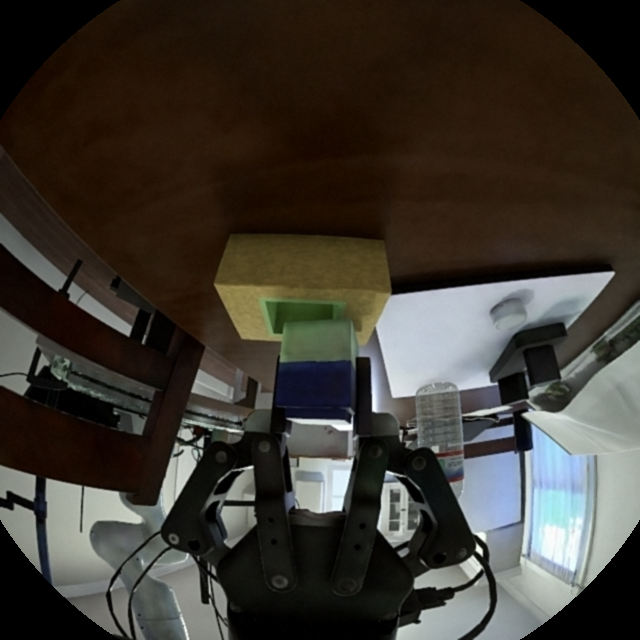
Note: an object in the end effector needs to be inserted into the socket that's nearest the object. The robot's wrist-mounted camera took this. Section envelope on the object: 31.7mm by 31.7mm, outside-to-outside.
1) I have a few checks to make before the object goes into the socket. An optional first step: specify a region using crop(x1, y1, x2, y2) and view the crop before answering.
crop(250, 280, 440, 470)
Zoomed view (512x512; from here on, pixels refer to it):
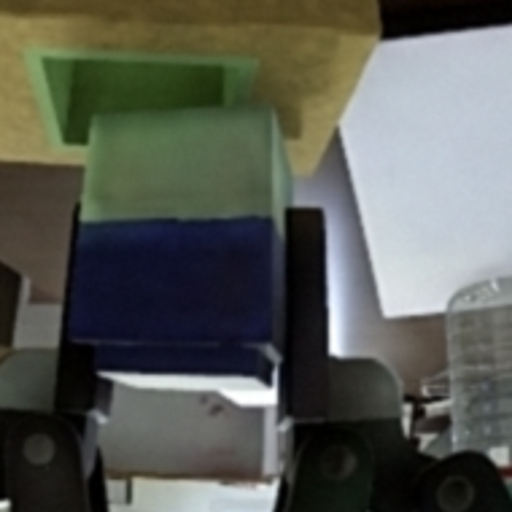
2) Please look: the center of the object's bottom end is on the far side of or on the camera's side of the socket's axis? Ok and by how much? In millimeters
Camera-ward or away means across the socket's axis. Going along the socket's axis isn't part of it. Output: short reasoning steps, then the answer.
Leading end at [199, 147], socket at [141, 109]
Gap along the axis ≈ 5.0 mm
Pushed straight in, it lands at [200, 123]
Its miss has a component of 10.2 px away from the camera
Scale that way ≈ 2.5 px/mm
Offset = 10.2 / 2.5 = 4.1 mm
Final answer: Far side, 4.1 mm
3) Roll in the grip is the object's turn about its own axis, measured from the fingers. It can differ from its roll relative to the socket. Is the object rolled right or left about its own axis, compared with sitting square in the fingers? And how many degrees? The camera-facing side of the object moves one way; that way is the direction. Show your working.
Across its leading end, its midline runs from [119, 151] to [284, 142]
Square in the fingers, that would run from [116, 144] to [284, 149]
So it's rolled about 12° left
Final answer: Left, 12 deg
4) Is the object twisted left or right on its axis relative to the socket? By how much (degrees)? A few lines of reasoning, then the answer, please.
Across its leading end, its midline runs from [119, 151] to [284, 142]
Matched to the socket, that would run from [115, 141] to [283, 151]
So it's rolled about 16° left
Final answer: Left, 16 deg
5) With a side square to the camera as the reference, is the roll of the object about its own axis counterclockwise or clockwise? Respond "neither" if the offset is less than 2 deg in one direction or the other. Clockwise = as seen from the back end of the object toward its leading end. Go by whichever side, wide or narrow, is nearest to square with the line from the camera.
Counterclockwise
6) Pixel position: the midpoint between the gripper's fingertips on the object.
[200, 222]
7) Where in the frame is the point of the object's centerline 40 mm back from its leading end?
[189, 361]
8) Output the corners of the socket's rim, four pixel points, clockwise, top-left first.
[40, 57], [240, 66], [223, 152], [63, 144]
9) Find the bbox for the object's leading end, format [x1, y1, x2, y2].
[90, 101, 293, 181]
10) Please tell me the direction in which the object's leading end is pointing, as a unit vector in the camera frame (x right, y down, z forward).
[0.05, -0.89, 0.46]
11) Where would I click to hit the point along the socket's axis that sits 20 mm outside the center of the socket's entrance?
[133, 211]
